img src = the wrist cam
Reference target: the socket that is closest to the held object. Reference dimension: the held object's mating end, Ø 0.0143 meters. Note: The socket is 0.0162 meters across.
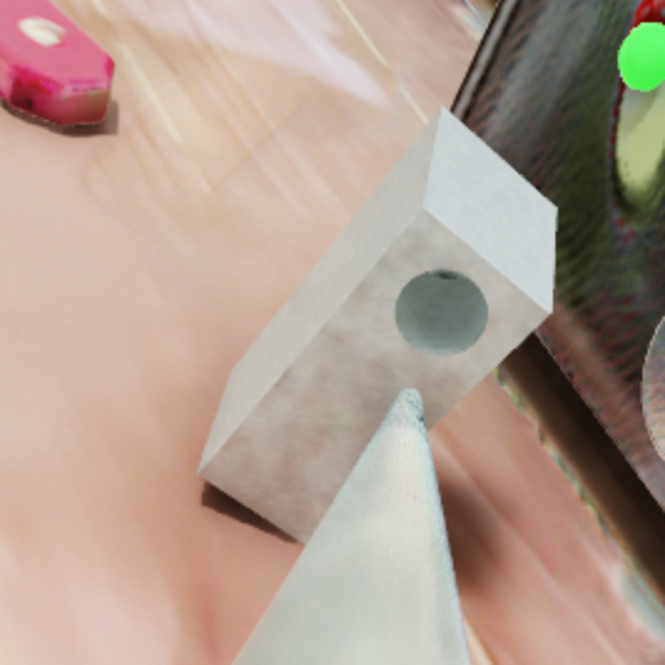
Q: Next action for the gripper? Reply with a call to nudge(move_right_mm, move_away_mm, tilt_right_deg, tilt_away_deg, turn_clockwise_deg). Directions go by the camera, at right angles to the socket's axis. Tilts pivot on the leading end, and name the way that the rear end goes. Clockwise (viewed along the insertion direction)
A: nudge(3.0, -12.0, 1, 0, 0)
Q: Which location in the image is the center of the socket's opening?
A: (441,314)
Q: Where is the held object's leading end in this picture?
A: (411,391)
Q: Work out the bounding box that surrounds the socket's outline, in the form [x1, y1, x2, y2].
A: [394, 270, 488, 355]
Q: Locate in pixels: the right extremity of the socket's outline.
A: (487,321)
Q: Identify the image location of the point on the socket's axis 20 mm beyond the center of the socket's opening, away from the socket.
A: (431,381)
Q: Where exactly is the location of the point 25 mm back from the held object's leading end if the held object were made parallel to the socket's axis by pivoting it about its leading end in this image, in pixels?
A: (396,480)
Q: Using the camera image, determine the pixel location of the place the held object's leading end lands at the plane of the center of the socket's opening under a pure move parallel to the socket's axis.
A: (414,371)
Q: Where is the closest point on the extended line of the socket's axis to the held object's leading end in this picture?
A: (438,334)
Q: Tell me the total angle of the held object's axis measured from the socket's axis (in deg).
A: 1
